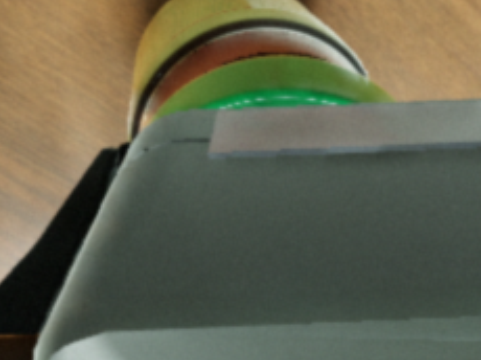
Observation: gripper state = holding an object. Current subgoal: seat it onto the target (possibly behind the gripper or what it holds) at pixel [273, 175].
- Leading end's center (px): [280, 201]
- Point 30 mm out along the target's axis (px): [302, 249]
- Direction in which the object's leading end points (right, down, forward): [-0.02, -0.34, 0.94]
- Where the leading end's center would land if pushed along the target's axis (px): [272, 180]
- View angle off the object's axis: 31°
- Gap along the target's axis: 10 mm

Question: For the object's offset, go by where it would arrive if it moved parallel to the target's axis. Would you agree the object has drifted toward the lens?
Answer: No

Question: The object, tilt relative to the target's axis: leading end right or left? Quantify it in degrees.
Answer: 9° right

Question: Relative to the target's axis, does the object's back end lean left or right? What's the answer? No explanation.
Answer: Left
